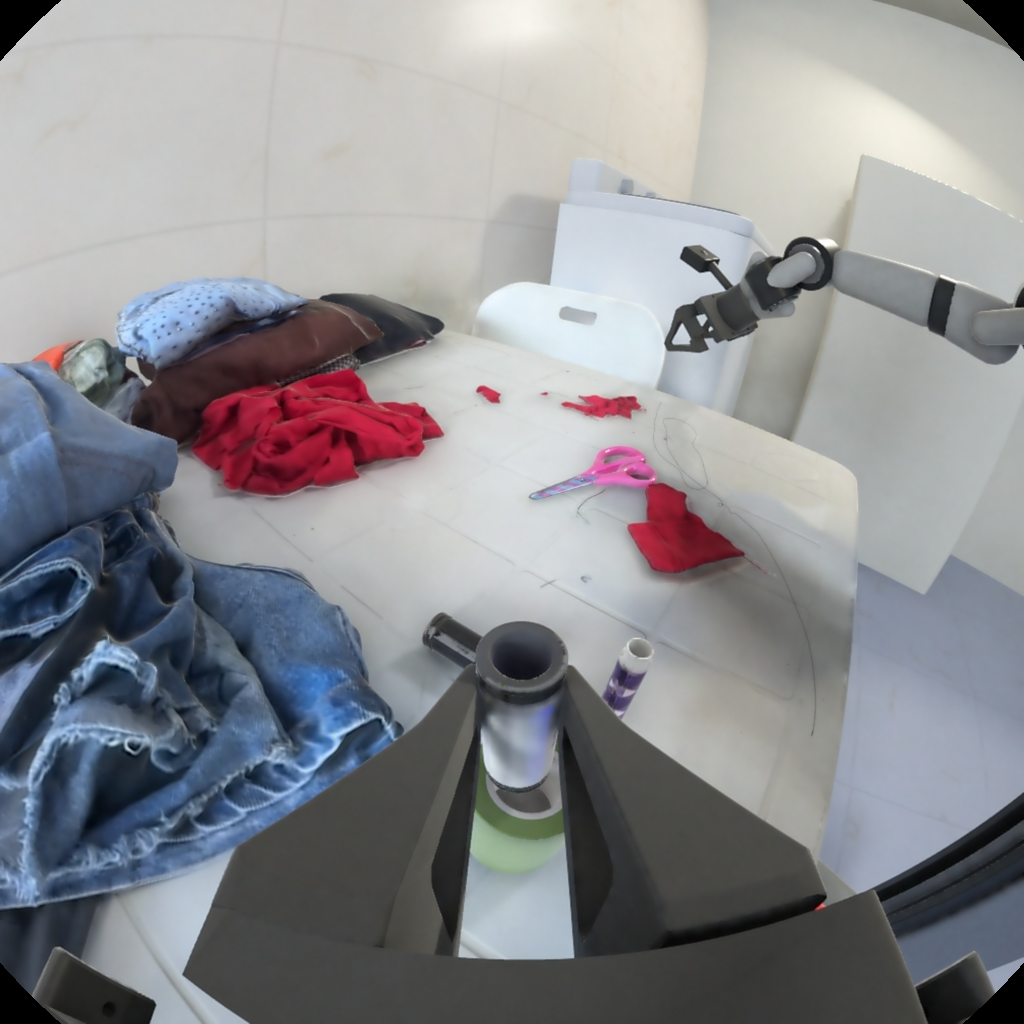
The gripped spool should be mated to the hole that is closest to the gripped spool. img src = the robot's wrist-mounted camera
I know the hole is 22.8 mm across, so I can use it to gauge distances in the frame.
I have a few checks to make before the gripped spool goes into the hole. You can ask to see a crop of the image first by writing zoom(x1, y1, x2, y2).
zoom(400, 590, 640, 830)
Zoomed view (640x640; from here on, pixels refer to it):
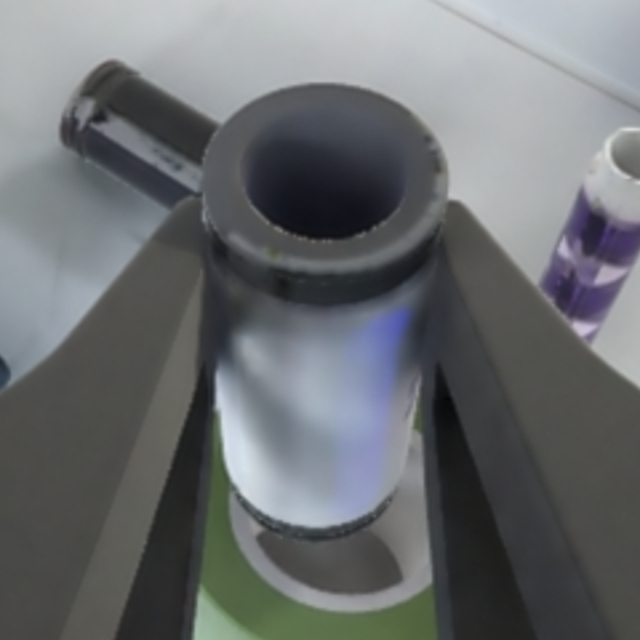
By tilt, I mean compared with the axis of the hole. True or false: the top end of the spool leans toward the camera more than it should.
True
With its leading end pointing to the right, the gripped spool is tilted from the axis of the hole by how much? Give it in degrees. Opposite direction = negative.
+5
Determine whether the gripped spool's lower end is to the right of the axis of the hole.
No
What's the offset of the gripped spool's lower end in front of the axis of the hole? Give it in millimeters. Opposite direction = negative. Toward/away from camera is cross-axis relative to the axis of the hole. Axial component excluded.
-3
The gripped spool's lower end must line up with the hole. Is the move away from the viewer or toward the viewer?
Toward
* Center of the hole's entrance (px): (347, 506)
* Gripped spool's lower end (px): (315, 467)
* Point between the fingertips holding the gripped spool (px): (321, 250)
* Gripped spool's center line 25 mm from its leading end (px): (318, 365)
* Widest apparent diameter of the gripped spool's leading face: 173 px
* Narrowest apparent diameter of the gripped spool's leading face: 149 px
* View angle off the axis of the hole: 25 deg
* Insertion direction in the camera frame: [-0.10, 0.83, 0.55]
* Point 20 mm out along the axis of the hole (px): (372, 429)
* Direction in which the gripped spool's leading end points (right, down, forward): [0.00, 0.82, 0.57]
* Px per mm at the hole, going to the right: 8.8
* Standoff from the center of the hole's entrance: 2 mm
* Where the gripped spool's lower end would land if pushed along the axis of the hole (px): (313, 474)
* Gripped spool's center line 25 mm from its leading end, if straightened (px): (342, 361)
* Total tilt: 5 deg
